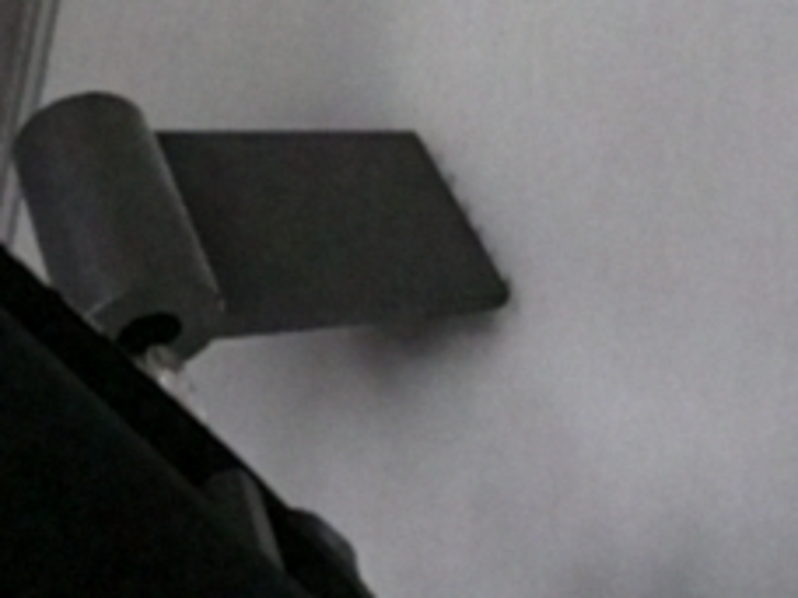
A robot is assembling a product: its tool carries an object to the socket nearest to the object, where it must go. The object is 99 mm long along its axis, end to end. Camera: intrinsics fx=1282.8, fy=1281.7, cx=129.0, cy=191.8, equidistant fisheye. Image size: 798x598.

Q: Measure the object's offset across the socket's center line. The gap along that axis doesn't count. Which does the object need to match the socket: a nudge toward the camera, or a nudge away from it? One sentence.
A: It needs a nudge away from the camera.
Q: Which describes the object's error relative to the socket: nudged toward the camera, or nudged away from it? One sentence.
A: It's nudged toward the camera.
